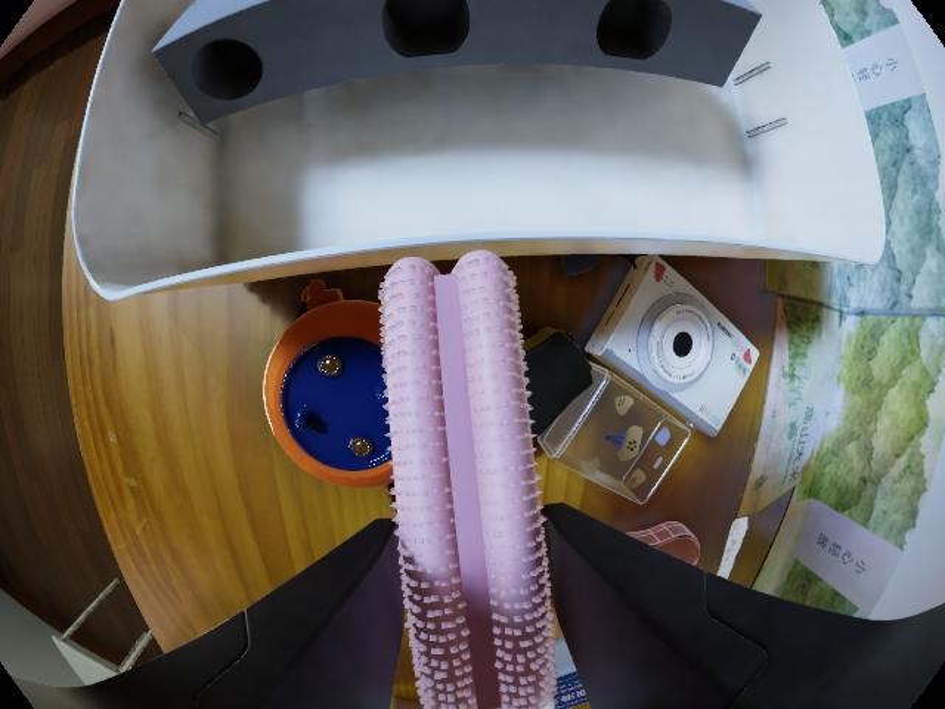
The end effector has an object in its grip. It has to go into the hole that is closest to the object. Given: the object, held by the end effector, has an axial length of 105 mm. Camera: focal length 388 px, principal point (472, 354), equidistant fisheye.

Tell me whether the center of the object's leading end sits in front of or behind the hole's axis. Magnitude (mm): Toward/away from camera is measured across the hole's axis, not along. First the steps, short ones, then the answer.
Leading end at (446, 268), hole at (426, 22)
Gap along the axis ≈ 97.5 mm
Pushed straight in, it lands at (427, 30)
Its miss has a component of 8.5 px away from the viewer
Scale that way ≈ 2.34 px/mm
Offset = 8.5 / 2.34 = 3.6 mm
Answer: 3.6 mm behind
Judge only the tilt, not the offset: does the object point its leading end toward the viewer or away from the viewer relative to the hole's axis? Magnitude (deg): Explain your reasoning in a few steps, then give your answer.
Leading end at (446, 268)
50 mm back along its center line: (471, 534)
If it were straight, that would be at (472, 535)
The difference has a component of 0.7 px away from the viewer
At about 1.12 px/mm, that's 0.7 / 1.12 = 0.6 mm
Its back end leans asin(0.6 / 50) = 1° that way, so its leading end points toward the viewer
Answer: 1 degree toward
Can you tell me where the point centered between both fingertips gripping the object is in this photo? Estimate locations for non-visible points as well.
(460, 539)
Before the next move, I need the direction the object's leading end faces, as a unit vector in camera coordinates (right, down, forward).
[-0.10, -0.96, 0.24]
